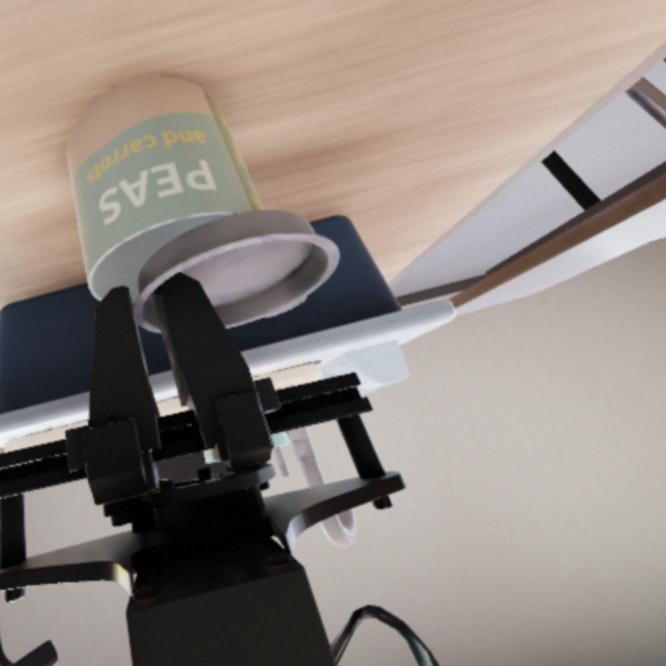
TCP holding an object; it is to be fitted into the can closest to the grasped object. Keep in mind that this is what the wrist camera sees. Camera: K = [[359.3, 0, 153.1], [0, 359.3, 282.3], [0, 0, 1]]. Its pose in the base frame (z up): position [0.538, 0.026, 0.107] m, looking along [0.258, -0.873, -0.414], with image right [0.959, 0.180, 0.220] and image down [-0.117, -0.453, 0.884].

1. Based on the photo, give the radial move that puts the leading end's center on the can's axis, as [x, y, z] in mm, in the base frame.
[-13.8, -2.7, 0.0]
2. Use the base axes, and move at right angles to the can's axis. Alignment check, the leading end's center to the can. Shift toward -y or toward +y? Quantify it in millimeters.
-y, 2.7 mm
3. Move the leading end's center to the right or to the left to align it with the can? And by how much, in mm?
Left, 13.6 mm
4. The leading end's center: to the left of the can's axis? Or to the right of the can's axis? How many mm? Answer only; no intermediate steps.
Right, 13.6 mm
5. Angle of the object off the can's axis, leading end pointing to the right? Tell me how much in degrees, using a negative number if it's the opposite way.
0
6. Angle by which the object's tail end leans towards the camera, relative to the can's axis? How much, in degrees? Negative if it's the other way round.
2
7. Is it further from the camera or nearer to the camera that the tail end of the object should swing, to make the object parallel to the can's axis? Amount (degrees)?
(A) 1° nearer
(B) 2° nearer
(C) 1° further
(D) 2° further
D
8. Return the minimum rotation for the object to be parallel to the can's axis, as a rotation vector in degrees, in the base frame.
[2, 1, 0]
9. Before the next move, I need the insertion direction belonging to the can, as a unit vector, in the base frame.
[0.00, 0.00, -1.00]
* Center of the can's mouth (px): (182, 270)
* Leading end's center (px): (224, 268)
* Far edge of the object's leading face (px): (230, 299)
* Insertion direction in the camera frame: [-0.22, -0.88, 0.41]
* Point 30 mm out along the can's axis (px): (207, 356)
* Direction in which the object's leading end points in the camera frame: [-0.21, -0.87, 0.45]
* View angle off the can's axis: 65°
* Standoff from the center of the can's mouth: 2.3 mm
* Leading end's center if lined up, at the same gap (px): (183, 276)
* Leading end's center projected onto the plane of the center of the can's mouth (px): (222, 262)
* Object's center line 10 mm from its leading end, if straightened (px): (233, 294)
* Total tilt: 2°
